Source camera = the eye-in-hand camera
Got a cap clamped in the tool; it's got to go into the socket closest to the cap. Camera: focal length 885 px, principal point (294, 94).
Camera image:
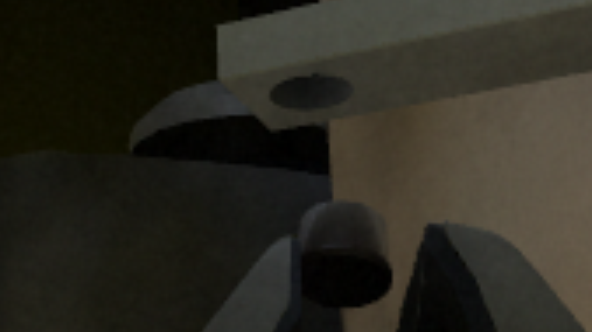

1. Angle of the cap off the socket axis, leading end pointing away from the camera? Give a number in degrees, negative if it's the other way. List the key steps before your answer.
If it were straight, the cap would be seen about 75° from end-on
It's seen about 53° from end-on
Its back end leans 75 - 53 = 22° closer to the camera, so its leading end points farther from the camera
So: 22
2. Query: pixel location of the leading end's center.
(343, 227)
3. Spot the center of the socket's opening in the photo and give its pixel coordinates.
(311, 93)
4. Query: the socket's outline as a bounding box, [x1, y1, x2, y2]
[269, 74, 353, 110]
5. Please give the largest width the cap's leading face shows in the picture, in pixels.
87
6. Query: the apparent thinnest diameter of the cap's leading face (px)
53
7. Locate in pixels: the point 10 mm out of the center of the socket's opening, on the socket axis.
(315, 142)
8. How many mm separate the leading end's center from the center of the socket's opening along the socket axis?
27.6 mm
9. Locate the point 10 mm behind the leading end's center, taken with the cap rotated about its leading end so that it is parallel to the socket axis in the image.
(348, 286)
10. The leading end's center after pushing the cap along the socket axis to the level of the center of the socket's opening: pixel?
(330, 81)
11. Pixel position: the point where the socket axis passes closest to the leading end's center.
(322, 236)
